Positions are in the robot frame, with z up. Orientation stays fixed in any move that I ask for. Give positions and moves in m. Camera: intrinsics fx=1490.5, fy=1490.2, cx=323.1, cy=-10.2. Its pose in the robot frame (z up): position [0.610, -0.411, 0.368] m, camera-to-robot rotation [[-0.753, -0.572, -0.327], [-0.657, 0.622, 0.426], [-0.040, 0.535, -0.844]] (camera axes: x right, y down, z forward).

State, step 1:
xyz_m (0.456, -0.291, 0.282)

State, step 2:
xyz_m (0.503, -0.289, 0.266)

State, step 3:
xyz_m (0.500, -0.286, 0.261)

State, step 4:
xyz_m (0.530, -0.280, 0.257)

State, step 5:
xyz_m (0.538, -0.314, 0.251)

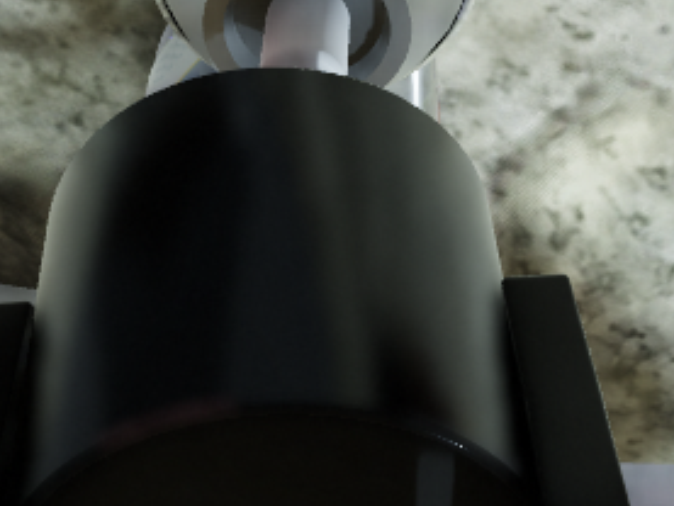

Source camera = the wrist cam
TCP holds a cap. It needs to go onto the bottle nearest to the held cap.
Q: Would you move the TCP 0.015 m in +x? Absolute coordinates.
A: (0.553, -0.314, 0.251)
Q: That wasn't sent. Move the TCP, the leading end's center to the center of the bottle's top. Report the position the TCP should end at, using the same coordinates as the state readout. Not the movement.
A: (0.536, -0.315, 0.220)
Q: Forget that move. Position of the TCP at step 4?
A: (0.530, -0.280, 0.257)
